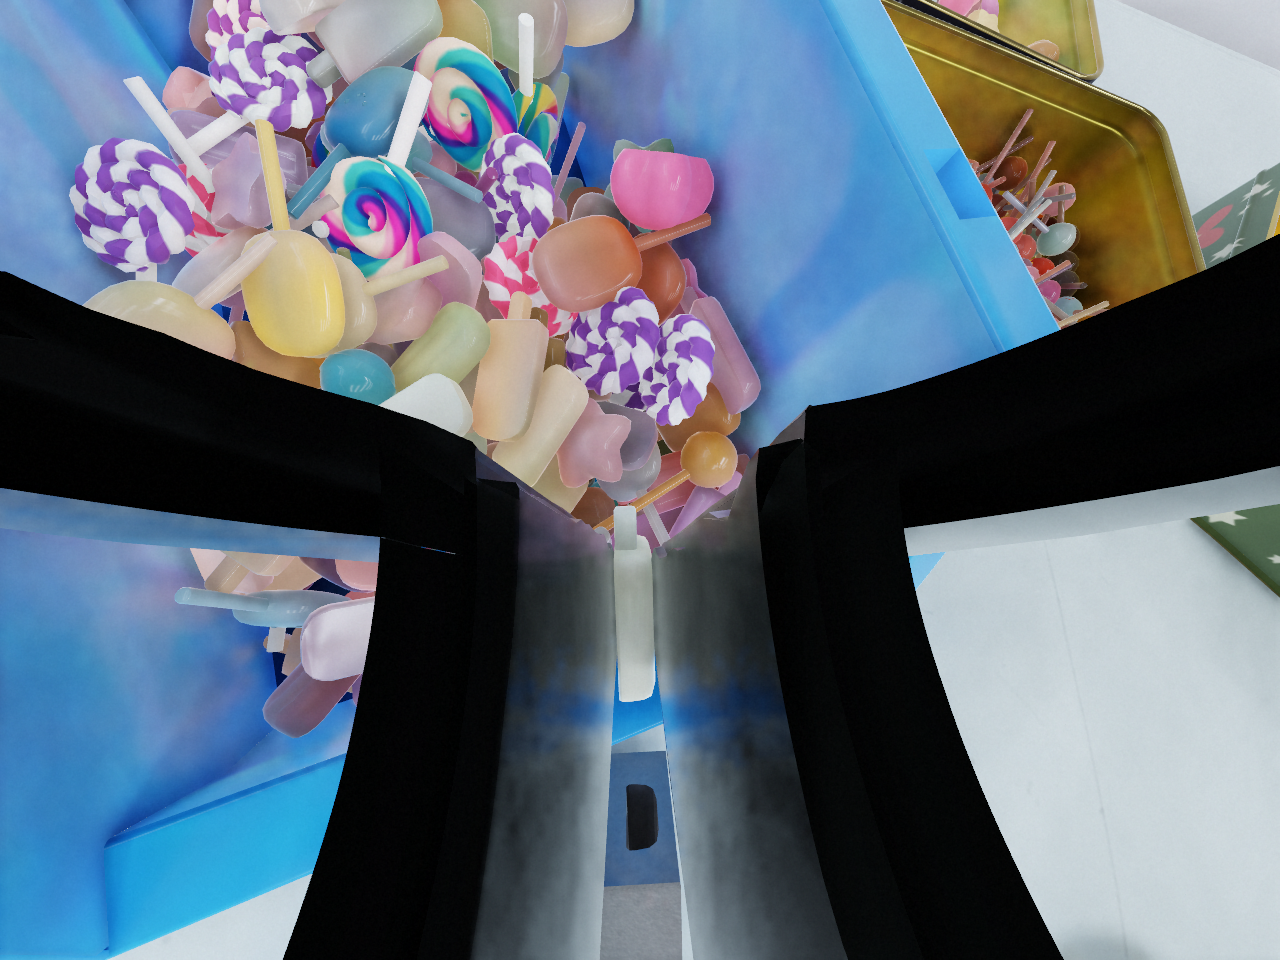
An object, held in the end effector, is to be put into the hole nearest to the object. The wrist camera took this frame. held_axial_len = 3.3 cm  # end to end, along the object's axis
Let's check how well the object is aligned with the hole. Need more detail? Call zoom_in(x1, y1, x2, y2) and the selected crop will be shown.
zoom_in(220, 280, 900, 960)
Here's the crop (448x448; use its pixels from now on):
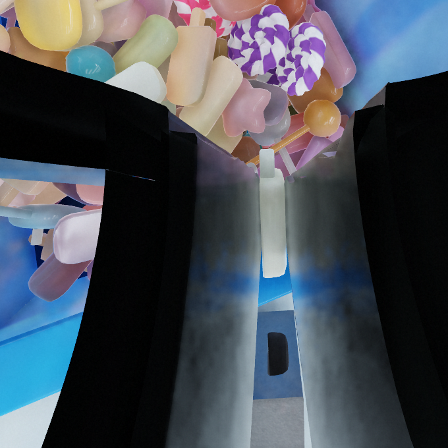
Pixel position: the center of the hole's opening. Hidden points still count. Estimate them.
[278, 352]
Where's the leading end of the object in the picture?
[274, 267]
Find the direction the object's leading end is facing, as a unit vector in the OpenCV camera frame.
[0.02, 0.97, 0.24]
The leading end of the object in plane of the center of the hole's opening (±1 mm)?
No
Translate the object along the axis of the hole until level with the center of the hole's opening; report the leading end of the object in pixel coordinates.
[278, 382]
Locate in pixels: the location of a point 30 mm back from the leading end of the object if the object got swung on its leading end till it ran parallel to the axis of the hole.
[269, 158]
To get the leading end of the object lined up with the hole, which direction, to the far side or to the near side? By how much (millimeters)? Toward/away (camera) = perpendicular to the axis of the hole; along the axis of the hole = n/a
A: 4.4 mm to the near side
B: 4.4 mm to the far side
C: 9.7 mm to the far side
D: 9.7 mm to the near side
C
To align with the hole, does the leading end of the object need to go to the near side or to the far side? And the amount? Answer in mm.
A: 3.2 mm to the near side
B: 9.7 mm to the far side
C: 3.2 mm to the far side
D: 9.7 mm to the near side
B
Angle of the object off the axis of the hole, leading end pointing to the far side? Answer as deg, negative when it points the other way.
2
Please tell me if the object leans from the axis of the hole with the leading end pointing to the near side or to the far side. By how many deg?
Far side, 2 deg
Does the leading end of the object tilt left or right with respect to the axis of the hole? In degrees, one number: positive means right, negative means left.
-1
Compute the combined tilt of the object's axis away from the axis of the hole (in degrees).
2 deg
